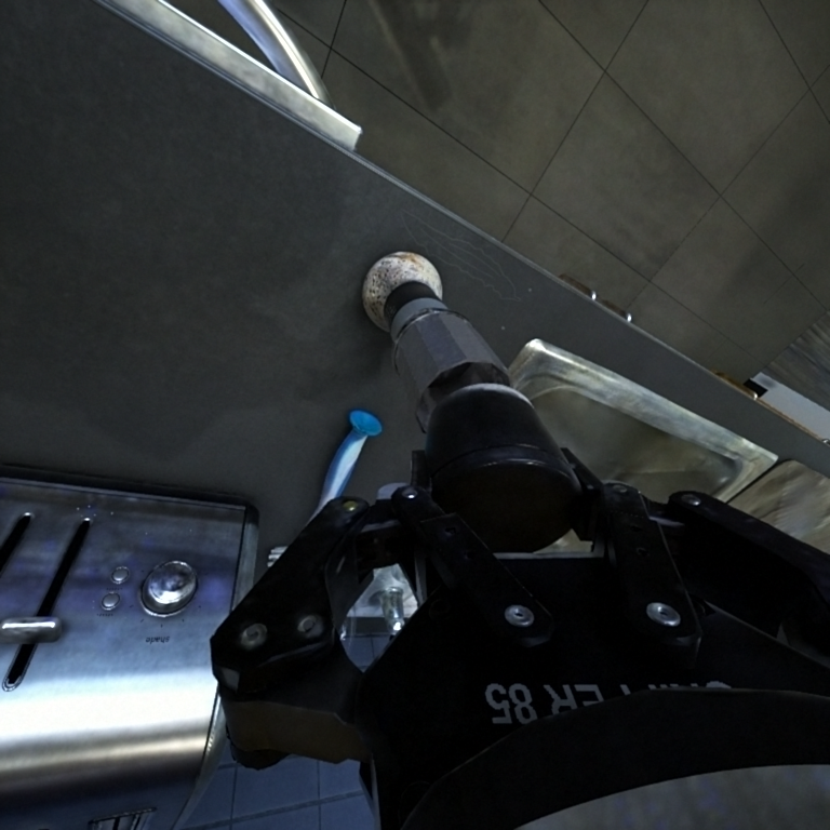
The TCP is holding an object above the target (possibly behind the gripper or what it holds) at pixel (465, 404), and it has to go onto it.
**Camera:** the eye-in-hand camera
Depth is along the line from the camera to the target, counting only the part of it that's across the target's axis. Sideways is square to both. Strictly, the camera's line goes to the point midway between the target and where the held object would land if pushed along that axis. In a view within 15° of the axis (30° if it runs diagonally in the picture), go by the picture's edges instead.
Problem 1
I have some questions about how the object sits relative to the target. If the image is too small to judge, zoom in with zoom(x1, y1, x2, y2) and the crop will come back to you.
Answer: zoom(400, 290, 650, 540)
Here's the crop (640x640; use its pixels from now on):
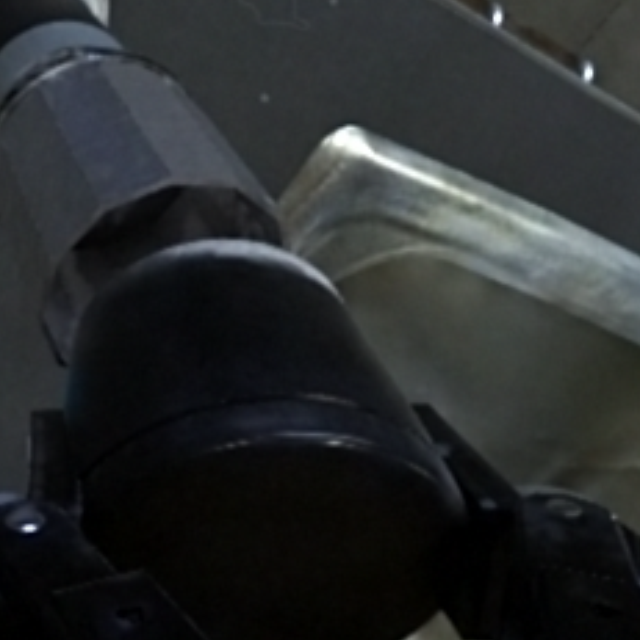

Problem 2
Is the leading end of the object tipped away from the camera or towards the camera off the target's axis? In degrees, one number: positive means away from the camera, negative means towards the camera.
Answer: 6

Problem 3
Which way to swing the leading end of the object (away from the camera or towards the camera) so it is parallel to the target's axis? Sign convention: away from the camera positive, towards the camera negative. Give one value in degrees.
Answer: -6

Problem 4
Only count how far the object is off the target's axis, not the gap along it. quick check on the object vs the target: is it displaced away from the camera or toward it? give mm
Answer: away from the camera, 9 mm

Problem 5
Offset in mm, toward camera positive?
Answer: -9 mm

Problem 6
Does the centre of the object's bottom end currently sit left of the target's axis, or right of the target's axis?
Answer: right

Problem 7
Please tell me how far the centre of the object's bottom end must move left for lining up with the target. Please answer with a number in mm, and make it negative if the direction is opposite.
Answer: 1

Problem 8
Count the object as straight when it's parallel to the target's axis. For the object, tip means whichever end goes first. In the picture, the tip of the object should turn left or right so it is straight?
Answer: left

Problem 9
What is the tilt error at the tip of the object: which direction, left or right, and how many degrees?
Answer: Right, 11°
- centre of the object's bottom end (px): (207, 349)
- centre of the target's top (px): (168, 292)
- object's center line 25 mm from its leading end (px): (228, 449)
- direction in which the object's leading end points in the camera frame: [0.00, -0.63, 0.78]
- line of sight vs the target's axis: 43°
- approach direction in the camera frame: [-0.23, -0.61, 0.76]
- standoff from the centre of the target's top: 9 mm
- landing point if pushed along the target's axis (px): (190, 321)
